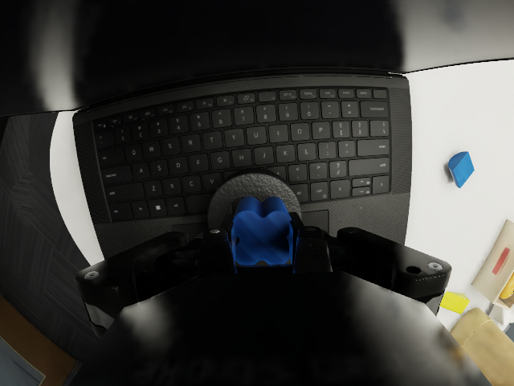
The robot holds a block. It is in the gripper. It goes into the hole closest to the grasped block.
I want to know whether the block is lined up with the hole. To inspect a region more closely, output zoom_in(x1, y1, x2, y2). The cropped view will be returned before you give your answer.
zoom_in(170, 140, 300, 270)
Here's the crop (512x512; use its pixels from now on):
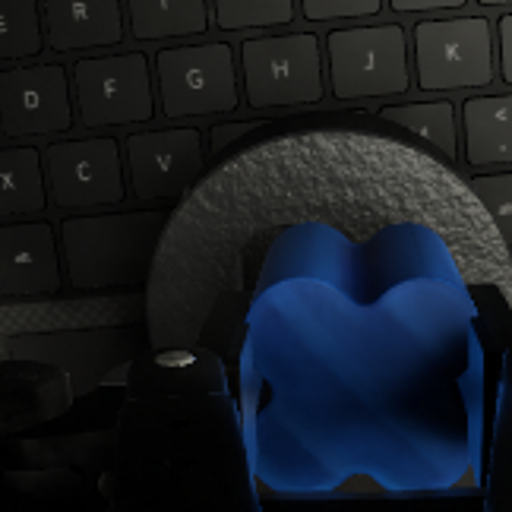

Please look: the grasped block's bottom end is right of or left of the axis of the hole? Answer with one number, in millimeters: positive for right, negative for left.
4.9

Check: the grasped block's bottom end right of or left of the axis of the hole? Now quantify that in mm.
4.9 mm right

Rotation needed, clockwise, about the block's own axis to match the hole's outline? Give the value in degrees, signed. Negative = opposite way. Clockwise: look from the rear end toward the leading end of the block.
-1

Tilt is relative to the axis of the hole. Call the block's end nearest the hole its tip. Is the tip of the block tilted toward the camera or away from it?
away

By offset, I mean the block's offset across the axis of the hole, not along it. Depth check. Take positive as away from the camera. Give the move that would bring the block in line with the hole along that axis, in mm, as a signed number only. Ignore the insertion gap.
+6.3

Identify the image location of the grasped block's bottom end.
(357, 313)

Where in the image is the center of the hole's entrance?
(333, 316)

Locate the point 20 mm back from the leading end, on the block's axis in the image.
(360, 346)

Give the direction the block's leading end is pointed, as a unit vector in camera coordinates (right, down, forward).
[0.00, -0.18, 0.98]

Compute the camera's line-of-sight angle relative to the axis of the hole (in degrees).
22

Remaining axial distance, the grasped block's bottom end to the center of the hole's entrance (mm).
15.8 mm

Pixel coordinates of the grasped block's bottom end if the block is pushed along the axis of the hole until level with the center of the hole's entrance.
(354, 285)
